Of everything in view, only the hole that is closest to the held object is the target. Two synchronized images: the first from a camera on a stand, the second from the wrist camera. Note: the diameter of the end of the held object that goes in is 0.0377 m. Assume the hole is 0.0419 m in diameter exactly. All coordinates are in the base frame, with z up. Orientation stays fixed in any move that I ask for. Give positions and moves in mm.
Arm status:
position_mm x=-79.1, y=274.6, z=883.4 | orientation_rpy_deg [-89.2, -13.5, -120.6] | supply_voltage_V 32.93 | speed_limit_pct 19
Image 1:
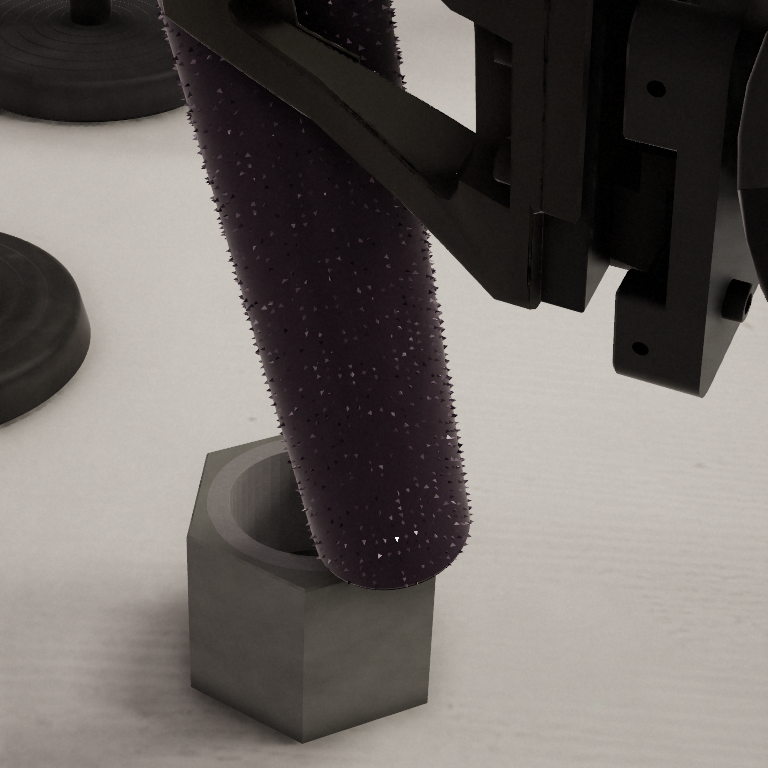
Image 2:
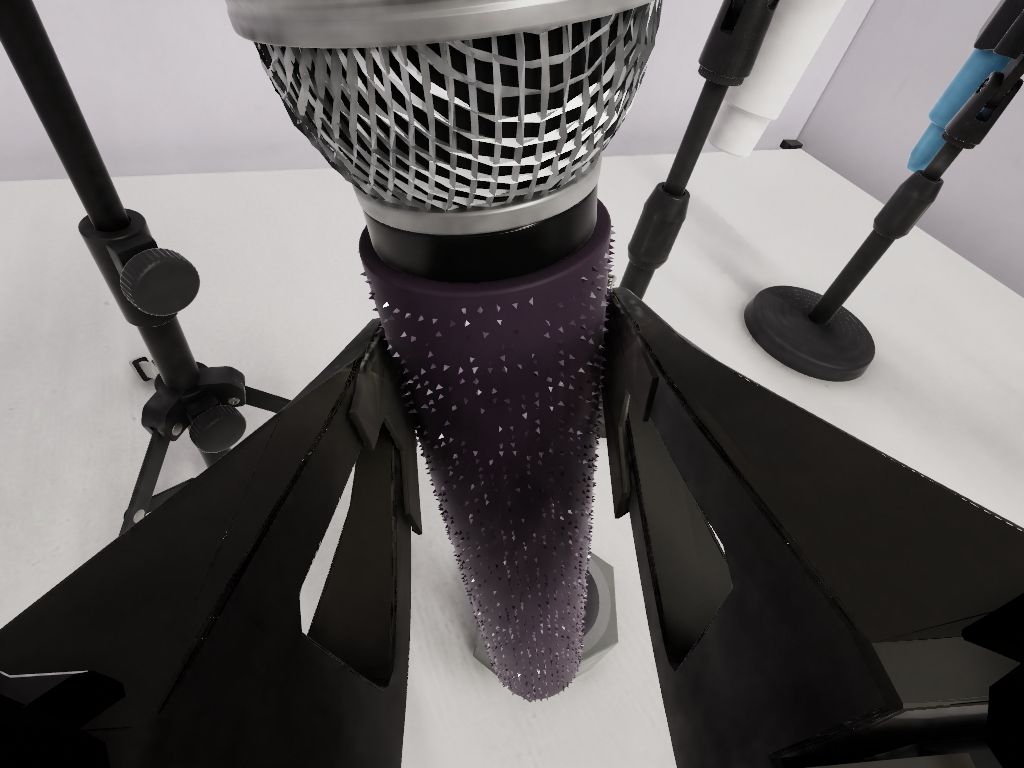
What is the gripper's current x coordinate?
-79.1

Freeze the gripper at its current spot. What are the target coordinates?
x=-79.1, y=274.6, z=883.4
